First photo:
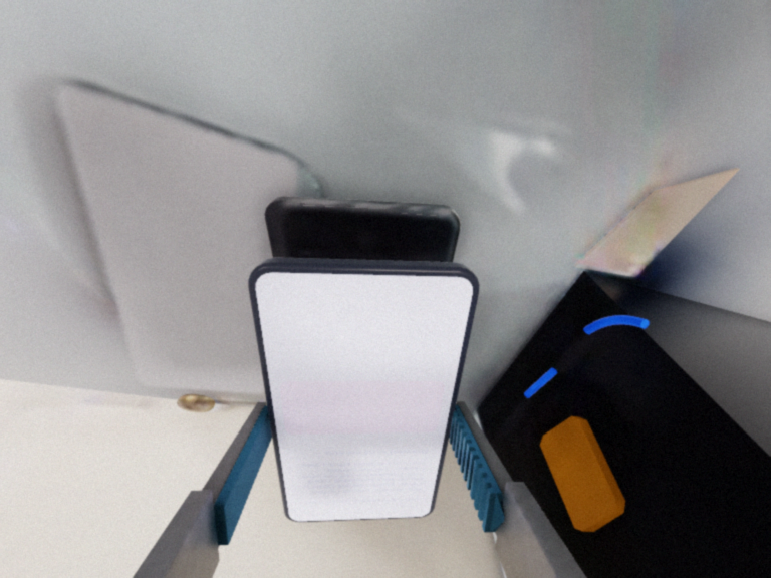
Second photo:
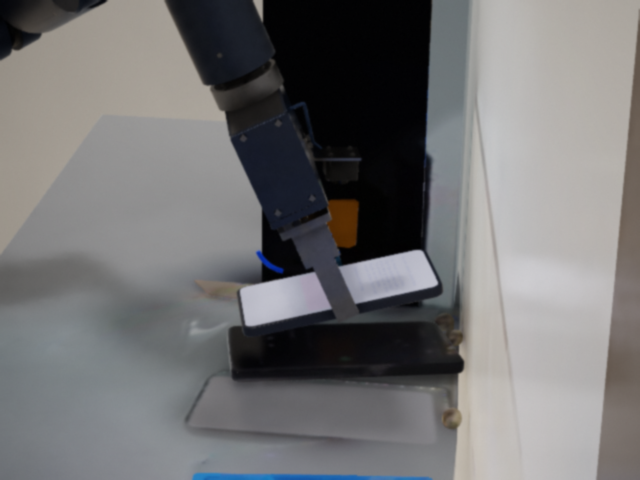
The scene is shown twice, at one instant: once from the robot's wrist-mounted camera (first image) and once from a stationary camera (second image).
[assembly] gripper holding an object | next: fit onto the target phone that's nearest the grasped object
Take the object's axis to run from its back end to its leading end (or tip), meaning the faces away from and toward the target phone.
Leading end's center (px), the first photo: [363, 411]
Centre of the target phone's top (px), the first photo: [363, 351]
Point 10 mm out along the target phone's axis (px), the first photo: [363, 365]
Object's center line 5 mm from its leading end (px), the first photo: [363, 419]
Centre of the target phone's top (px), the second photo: [342, 343]
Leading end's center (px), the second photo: [338, 296]
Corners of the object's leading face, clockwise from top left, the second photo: [237, 296], [426, 255], [445, 295], [244, 339]
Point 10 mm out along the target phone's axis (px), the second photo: [343, 331]
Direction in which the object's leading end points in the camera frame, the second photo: [0.18, 0.91, 0.37]
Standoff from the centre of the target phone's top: 39.7 mm
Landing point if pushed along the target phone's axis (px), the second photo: [337, 343]
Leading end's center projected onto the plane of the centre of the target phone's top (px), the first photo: [364, 346]
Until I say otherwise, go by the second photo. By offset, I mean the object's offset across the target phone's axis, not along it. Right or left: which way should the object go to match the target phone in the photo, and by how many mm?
Right, 4.1 mm
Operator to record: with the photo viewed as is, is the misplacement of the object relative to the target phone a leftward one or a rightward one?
Leftward
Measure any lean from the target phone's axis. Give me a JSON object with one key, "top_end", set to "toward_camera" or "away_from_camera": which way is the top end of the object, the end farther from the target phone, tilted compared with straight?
{"top_end": "toward_camera"}
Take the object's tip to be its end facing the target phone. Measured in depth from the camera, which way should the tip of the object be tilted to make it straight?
Toward the camera
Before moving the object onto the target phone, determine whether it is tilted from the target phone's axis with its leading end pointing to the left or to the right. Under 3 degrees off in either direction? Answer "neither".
Right
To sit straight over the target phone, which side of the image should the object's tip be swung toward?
Left
